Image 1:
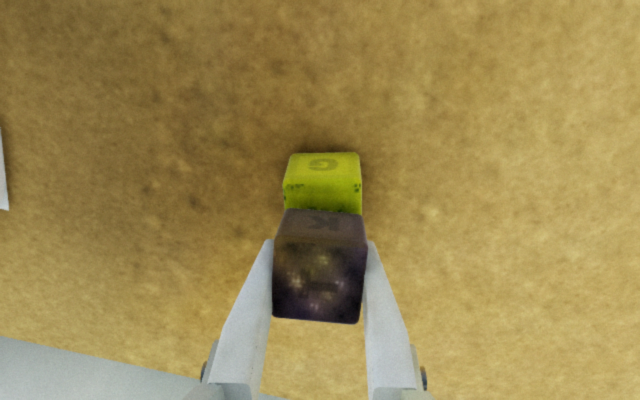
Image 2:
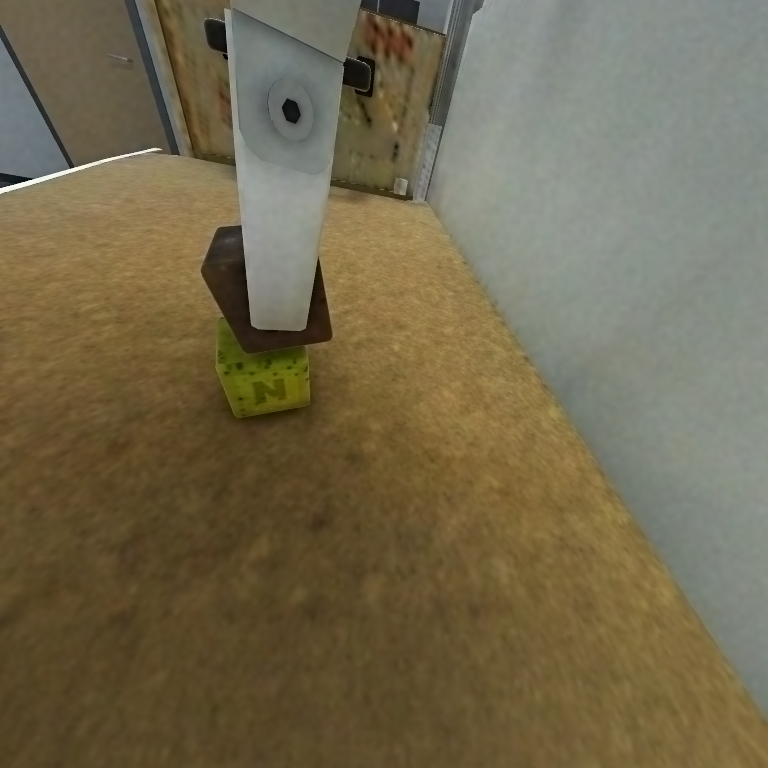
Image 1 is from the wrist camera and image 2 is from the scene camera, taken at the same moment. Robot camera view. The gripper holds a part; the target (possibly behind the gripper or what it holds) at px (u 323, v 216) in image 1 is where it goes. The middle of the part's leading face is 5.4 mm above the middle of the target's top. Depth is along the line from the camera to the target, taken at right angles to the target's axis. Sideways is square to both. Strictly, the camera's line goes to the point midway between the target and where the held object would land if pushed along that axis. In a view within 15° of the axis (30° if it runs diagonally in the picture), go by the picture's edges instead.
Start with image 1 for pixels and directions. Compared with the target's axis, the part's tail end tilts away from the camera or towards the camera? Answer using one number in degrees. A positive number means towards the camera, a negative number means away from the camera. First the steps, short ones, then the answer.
Leading end at [321, 245]
30 mm back along its center line: [318, 275]
If it were straight, that would be at [318, 287]
The difference has a component of 10.4 px towards the camera
At about 1.93 px/mm, that's 10.4 / 1.93 = 5.4 mm
Its tail end leans asin(5.4 / 30) = 10° that way, so its leading end points away from the camera
=> 10
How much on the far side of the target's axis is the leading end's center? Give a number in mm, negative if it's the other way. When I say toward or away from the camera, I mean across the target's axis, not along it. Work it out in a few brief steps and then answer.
Image 1: leading end at [321, 245], target at [323, 216]
Image 2: leading end at [289, 324], target at [260, 334]
Let g be the gap along the axis, d the offset away from image 1's camera, and s the offset to the right in image 1
s ≈ 0.1 mm
In image 1 it looks 13.9 mm out along the axis: 0.51 g + 0.86 d = 13.9
In image 2 it looks 3.3 mm out along the axis: 0.8 g - 0.08 d + 0.59 s = 3.3
Solving: g = 5.4 mm, d = 13.0 mm
=> 13.0
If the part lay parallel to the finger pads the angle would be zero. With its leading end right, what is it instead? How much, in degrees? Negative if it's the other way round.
0
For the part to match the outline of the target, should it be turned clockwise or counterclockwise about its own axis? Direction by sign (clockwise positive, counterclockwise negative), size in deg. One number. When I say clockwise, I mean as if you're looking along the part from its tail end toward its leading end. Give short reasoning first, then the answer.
Across its leading end, its midline runs from [283, 241] to [358, 248]
Matched to the target, that would run from [283, 245] to [359, 244]
So it's rolled about 7° clockwise
=> -7
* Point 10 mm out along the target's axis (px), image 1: [322, 227]
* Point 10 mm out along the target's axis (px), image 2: [257, 315]
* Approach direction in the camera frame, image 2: [-0.17, 0.68, 0.71]
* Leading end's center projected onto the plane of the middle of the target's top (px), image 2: [290, 334]
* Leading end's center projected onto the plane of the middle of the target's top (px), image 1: [321, 238]
